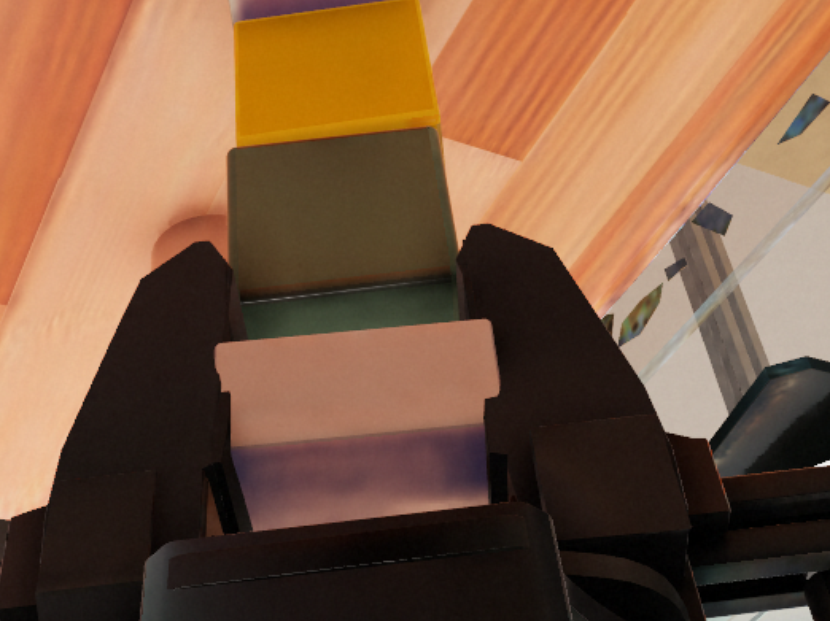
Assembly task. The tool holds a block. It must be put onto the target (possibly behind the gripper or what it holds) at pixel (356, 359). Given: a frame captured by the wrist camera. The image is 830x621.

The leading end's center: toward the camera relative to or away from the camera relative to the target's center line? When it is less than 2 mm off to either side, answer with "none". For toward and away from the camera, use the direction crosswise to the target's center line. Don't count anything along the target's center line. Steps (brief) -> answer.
Leading end at (361, 409), target at (356, 359)
Gap along the axis ≈ 18.8 mm
Pushed straight on, it lands at (348, 288)
Its miss has a component of 71.5 px toward the camera
Scale that way ≈ 5.02 px/mm
Offset = 71.5 / 5.02 = 14.2 mm
Answer: Toward
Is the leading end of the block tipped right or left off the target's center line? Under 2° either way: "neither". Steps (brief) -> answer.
Leading end at (361, 409)
10 mm back along its center line: (366, 481)
If it were straight, that would be at (368, 481)
The difference has a component of 2.1 px left
At about 9.09 px/mm, that's 2.1 / 9.09 = 0.2 mm
Its tail end leans asin(0.2 / 10) = 1° that way, so its leading end points right
Answer: neither
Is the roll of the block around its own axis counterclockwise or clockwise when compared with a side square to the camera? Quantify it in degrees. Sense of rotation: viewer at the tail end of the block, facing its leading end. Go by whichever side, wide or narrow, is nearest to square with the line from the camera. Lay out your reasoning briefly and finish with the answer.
Across its leading end, its midline runs from (231, 421) to (489, 396)
Square to the camera, that would run from (231, 419) to (489, 398)
So it's rolled about 1° counterclockwise
Answer: Counterclockwise, 1°
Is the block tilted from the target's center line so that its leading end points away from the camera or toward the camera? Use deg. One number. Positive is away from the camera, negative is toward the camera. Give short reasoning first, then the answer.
Leading end at (361, 409)
10 mm back along its center line: (366, 481)
If it were straight, that would be at (368, 481)
The difference has a component of 0.5 px toward the camera
At about 5.1 px/mm, that's 0.5 / 5.1 = 0.1 mm
Its tail end leans asin(0.1 / 10) = 1° that way, so its leading end points away from the camera
Answer: 1
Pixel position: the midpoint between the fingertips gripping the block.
(353, 298)
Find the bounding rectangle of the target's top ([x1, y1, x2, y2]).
[226, 272, 469, 437]
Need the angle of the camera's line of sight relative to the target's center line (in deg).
51°
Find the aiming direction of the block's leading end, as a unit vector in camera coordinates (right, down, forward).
[-0.10, -0.71, 0.69]
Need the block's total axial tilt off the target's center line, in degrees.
1°
